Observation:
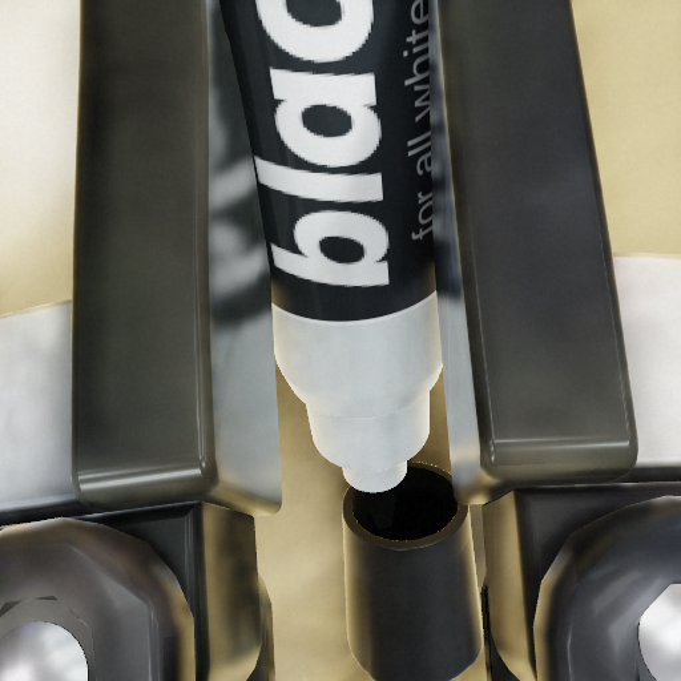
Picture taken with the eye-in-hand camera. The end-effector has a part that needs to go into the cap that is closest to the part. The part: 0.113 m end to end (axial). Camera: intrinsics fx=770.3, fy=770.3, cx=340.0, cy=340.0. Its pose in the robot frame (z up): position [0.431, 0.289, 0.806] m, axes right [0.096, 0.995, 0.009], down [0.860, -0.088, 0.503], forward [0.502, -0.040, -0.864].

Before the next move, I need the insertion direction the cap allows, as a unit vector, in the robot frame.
[1.00, 0.00, 0.00]
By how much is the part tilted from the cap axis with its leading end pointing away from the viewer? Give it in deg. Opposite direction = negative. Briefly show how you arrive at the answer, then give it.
If it were straight, the part would be seen about 47° from end-on
It's seen about 41° from end-on
Its tail end leans 47 - 41 = 6° toward the viewer, so its leading end points away from the viewer
=> +6
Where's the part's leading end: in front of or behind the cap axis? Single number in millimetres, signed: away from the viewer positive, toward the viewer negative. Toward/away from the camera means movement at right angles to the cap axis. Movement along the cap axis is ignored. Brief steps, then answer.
Leading end at (381,517), cap at (404,501)
Gap along the axis ≈ 4.6 mm
Pushed straight in, it lands at (384,547)
Its miss has a component of 44.4 px toward the viewer
Scale that way ≈ 6.02 px/mm
Offset = 44.4 / 6.02 = 7.4 mm
=> -7.4
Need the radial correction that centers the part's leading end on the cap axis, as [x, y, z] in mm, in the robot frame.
[0.0, 2.9, -7.3]
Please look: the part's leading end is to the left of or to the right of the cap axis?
Left
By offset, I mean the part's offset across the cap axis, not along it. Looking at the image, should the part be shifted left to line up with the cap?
No
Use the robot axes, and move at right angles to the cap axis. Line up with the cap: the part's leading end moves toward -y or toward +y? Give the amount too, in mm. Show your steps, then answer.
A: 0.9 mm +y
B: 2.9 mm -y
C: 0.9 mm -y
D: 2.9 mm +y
Move to the right ≈ 2.8 mm, along [0.00, 1.00, 0.01]
Move away from the viewer ≈ 7.4 mm, along [0.00, 0.01, -1.00]
y: 2.8 × 1.0 + 7.4 × 0.01 = 2.9 mm
=> D
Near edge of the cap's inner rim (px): (408,540)
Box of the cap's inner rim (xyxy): [351, 466, 458, 540]
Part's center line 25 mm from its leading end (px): (362,337)
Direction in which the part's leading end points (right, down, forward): [0.10, 0.80, 0.59]
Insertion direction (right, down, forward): [0.10, 0.86, 0.50]
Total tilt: 6°
